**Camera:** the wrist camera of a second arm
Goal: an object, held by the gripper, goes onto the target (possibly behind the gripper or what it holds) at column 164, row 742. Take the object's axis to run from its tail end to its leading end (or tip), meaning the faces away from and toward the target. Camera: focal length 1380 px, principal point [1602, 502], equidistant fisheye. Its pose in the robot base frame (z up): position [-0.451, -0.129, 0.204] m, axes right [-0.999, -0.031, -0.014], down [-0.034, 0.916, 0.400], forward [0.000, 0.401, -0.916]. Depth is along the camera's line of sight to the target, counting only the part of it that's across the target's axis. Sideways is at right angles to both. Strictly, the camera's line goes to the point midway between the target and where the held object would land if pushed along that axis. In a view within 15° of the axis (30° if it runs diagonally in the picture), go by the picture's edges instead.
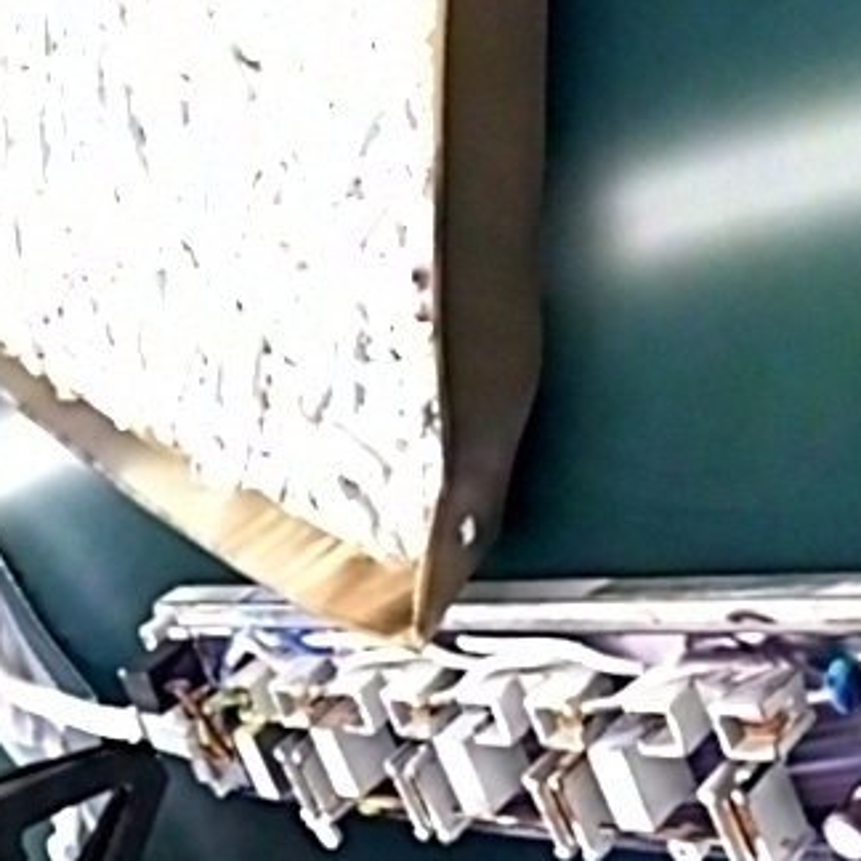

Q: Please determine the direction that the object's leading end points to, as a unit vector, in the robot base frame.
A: [-0.01, 0.02, -1.00]
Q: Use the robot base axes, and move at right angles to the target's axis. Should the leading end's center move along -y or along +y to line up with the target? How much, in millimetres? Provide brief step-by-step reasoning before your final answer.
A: Move down in the image ≈ 3.9 mm, along [-0.38, 0.92, 0.00]
Move farther from the camera ≈ -0.6 mm, along [0.92, 0.38, 0.00]
y: 3.9 × 0.92 + -0.6 × 0.38 = 3.4 mm
Answer: +y, 3.4 mm
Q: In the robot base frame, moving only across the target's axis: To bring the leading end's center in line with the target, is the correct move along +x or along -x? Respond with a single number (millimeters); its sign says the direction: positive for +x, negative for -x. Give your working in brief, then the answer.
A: Move down in the image ≈ 3.9 mm, along [-0.38, 0.92, 0.00]
Move farther from the camera ≈ -0.6 mm, along [0.92, 0.38, 0.00]
x: 3.9 × -0.38 + -0.6 × 0.92 = -2.0 mm
Answer: -2.0
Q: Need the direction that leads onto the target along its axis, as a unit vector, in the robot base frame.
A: [0.00, 0.00, -1.00]
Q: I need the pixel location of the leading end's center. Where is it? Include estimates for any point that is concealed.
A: [147, 739]
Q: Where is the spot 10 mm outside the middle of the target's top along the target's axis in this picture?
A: [142, 761]
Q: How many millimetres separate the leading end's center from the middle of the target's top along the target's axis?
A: 4.5 mm
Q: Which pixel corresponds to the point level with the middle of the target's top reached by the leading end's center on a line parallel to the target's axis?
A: [157, 731]
